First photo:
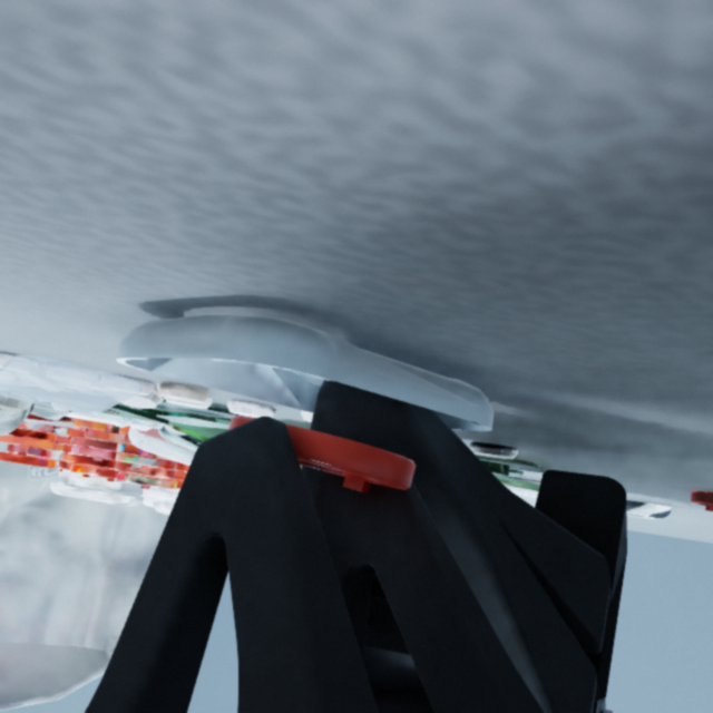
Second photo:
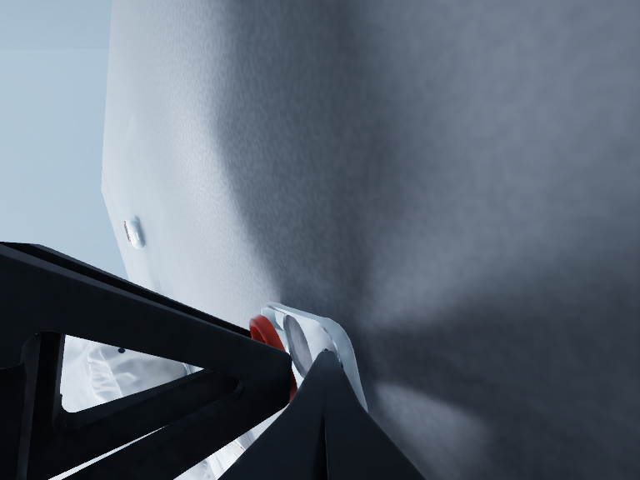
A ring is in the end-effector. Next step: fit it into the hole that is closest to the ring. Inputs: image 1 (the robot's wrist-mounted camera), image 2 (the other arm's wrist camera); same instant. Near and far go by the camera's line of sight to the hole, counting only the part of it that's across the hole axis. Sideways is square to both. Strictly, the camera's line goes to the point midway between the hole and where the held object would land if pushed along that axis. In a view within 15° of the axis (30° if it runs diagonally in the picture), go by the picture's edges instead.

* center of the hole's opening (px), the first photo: (315, 395)
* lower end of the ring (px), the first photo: (322, 438)
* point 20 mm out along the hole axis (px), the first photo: (291, 532)
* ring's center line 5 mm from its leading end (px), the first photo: (312, 473)
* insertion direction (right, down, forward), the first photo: [0.16, -0.97, 0.16]
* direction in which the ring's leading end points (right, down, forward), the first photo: [0.26, -0.95, 0.16]
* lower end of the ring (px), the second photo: (278, 355)
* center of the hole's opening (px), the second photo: (302, 363)
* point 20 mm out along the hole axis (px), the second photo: (245, 392)
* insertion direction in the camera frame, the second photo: [0.83, -0.26, 0.50]
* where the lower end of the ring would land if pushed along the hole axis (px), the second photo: (295, 347)
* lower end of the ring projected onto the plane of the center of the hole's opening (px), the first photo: (329, 393)

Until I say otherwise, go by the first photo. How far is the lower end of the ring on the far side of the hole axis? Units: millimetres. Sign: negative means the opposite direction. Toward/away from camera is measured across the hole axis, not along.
-5.1

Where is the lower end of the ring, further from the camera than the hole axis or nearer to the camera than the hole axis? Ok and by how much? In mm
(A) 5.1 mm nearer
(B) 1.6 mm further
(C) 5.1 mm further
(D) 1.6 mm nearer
A

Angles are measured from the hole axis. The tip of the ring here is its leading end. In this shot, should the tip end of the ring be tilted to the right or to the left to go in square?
It should be tilted to the left.

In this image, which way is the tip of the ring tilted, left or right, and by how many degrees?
Right, 5.8 degrees
